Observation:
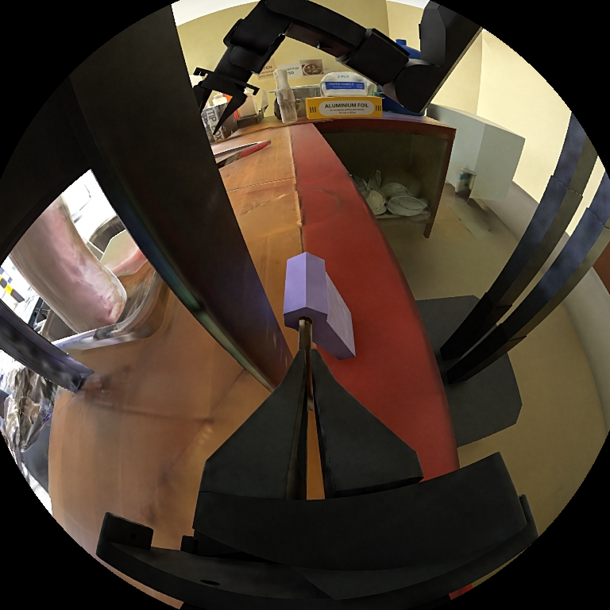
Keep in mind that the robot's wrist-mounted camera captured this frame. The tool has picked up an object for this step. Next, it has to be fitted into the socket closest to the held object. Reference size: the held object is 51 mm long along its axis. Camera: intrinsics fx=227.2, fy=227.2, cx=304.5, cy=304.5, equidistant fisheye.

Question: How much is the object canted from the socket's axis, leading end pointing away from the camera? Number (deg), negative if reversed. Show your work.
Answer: If it were straight, the object would be seen about 60° from end-on
It's seen about 58° from end-on
Its back end leans 60 - 58 = 2° nearer to the camera, so its leading end points further from the camera
Answer: 2
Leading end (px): (305, 322)
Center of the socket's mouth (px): (305, 320)
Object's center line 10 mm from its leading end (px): (305, 338)
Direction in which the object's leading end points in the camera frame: [0.00, -0.80, 0.60]
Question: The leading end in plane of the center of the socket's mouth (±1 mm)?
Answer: Yes
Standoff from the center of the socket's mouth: 0.2 mm
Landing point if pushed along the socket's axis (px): (305, 322)
